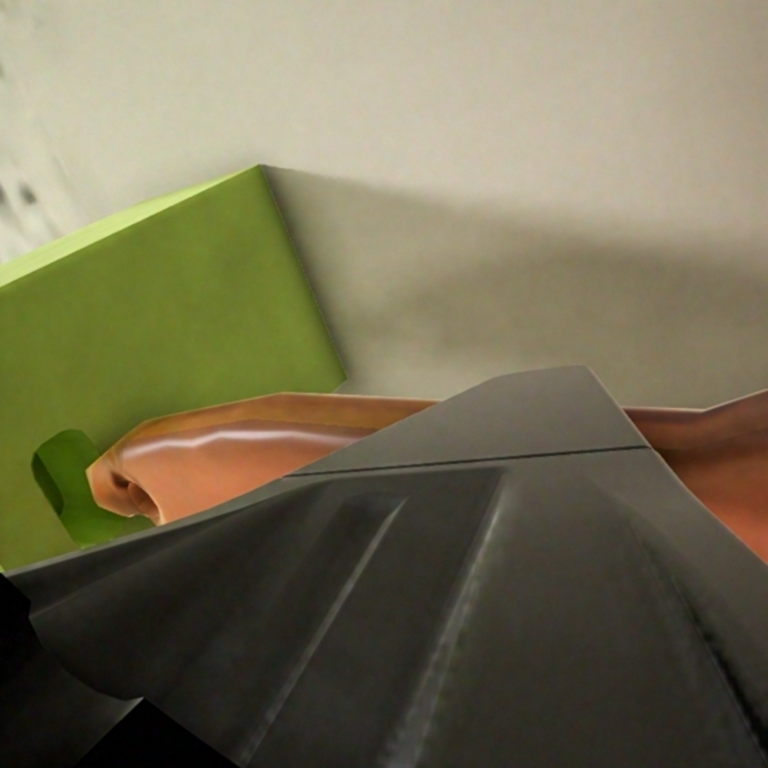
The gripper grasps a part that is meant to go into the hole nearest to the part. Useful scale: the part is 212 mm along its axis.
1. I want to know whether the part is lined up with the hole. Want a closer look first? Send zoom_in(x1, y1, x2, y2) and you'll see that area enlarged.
zoom_in(0, 270, 370, 640)
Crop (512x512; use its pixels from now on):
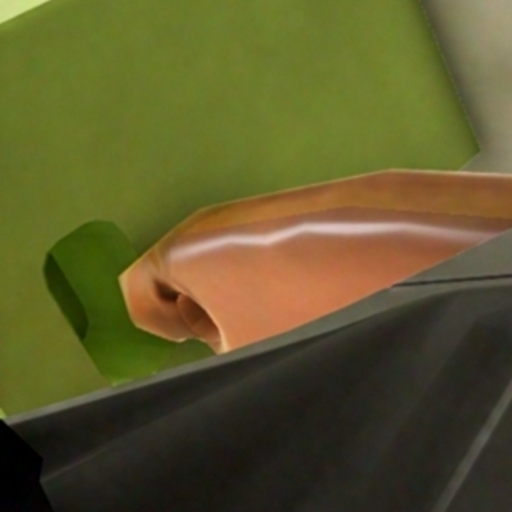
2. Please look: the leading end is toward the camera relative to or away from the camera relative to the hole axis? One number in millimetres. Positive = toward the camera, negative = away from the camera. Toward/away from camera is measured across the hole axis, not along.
-2
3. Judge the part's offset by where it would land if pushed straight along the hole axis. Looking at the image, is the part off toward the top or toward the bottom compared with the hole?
It's off toward the top of the image.
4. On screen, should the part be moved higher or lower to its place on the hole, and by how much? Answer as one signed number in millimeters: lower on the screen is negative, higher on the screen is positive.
-3 mm
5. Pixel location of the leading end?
x=135, y=281
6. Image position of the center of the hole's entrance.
x=113, y=304
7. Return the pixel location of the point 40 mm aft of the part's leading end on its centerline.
x=331, y=295
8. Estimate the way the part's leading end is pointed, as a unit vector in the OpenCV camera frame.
[-0.79, 0.03, 0.61]
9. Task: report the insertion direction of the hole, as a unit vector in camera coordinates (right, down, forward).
[-0.78, 0.03, 0.62]
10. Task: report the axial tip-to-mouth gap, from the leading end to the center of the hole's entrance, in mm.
0 mm
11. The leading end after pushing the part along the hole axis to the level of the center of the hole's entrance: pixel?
x=133, y=281
